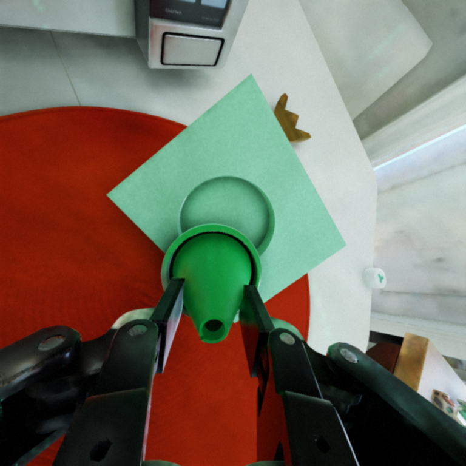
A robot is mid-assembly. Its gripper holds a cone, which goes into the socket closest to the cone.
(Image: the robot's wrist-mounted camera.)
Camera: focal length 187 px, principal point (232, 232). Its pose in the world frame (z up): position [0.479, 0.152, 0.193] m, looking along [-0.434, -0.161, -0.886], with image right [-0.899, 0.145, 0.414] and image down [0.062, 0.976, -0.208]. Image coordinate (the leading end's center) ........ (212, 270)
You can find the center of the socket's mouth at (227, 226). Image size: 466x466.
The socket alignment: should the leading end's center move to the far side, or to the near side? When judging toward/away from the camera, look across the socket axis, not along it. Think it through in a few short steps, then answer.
Leading end at (212, 270), socket at (227, 226)
Gap along the axis ≈ 9.0 mm
Pushed straight in, it lands at (212, 264)
Its miss has a component of 35.0 px to the far side
Scale that way ≈ 1.21 px/mm
Offset = 35.0 / 1.21 = 28.9 mm
So: near side

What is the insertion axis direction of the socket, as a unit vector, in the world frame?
[-0.32, -0.47, -0.82]

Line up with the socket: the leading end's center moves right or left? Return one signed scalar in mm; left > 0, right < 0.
-15.8

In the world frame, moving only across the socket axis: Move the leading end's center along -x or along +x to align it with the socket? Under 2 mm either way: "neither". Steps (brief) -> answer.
Move right ≈ 15.8 mm, along [-0.93, -0.02, 0.37]
Move to the far side ≈ -29.0 mm, along [-0.19, 0.88, -0.43]
x: 15.8 × -0.93 + -29.0 × -0.19 = -9.2 mm
So: -x

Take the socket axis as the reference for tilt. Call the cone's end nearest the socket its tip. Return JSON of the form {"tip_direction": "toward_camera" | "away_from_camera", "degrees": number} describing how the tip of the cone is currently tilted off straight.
{"tip_direction": "away_from_camera", "degrees": 10}

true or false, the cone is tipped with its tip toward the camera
false

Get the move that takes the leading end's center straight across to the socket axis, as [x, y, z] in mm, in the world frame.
[-9.2, -25.9, 18.3]

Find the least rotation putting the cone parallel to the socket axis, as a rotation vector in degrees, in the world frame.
[-10, 0, 4]
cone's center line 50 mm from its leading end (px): (213, 304)
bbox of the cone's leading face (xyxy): [164, 223, 258, 314]
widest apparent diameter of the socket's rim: 98 px
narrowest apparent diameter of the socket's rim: 93 px
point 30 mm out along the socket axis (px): (232, 240)
